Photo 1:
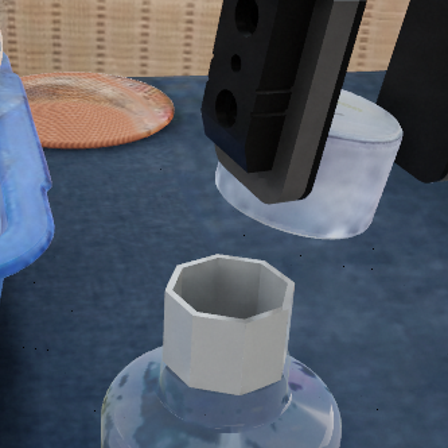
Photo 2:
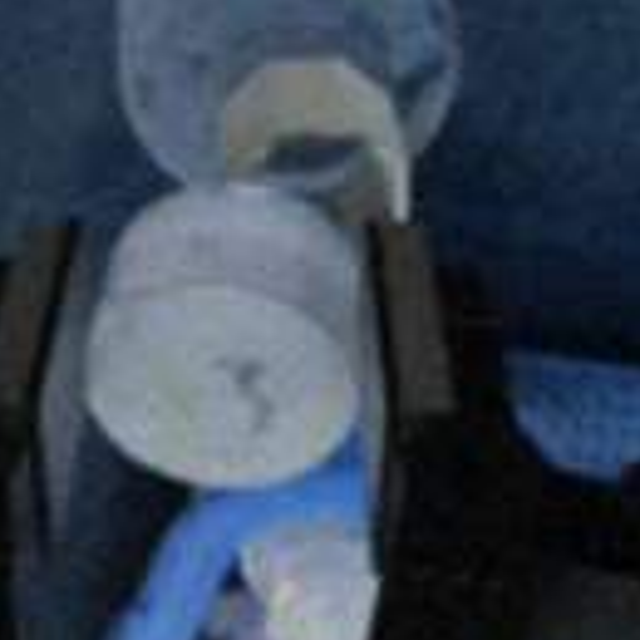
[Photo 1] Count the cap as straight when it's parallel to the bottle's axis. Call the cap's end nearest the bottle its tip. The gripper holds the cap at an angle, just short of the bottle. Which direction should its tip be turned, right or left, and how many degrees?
Right, 11 degrees
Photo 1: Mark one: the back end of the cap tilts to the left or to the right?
right
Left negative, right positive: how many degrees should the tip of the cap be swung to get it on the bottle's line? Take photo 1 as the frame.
11°
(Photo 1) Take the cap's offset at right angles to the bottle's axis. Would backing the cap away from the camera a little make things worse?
Yes
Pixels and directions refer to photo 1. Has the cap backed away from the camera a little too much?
Yes
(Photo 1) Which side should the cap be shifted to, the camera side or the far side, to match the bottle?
The camera side, 6.4 mm.
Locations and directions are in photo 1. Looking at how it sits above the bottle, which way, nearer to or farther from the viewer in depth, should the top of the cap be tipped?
Toward the viewer
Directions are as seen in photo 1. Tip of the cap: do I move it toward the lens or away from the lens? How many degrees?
Away from the lens, 3°
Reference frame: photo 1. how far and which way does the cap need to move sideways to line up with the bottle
10.7 mm left
